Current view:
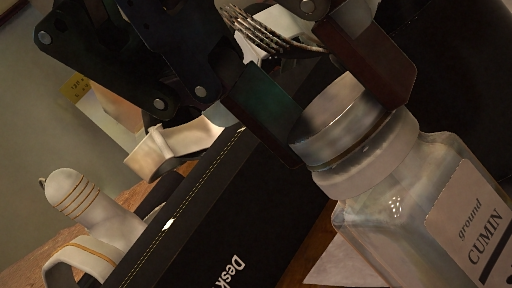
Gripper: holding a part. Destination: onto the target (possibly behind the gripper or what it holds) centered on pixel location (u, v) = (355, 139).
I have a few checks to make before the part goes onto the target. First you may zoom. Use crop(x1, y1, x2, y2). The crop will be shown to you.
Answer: crop(310, 50, 480, 220)
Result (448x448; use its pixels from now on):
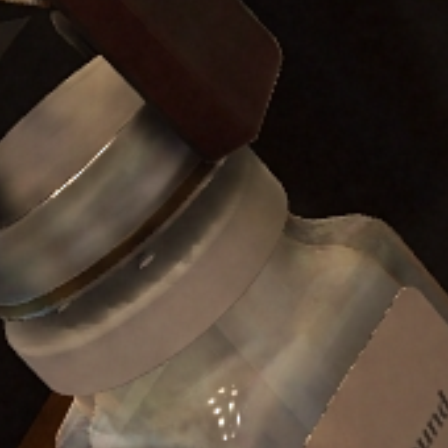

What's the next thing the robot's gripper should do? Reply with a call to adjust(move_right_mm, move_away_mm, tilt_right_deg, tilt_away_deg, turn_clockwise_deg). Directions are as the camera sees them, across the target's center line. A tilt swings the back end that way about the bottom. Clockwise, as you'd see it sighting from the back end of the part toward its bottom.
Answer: adjust(-2.8, -3.1, 1, -4, 0)
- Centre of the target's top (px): (119, 236)
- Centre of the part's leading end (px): (118, 202)
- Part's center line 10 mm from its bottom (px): (68, 149)
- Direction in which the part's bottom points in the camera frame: [0.69, 0.70, 0.21]
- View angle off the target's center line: 68.4°
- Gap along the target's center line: 2 mm
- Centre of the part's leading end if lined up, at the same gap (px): (107, 223)
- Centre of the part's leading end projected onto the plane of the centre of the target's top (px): (129, 215)
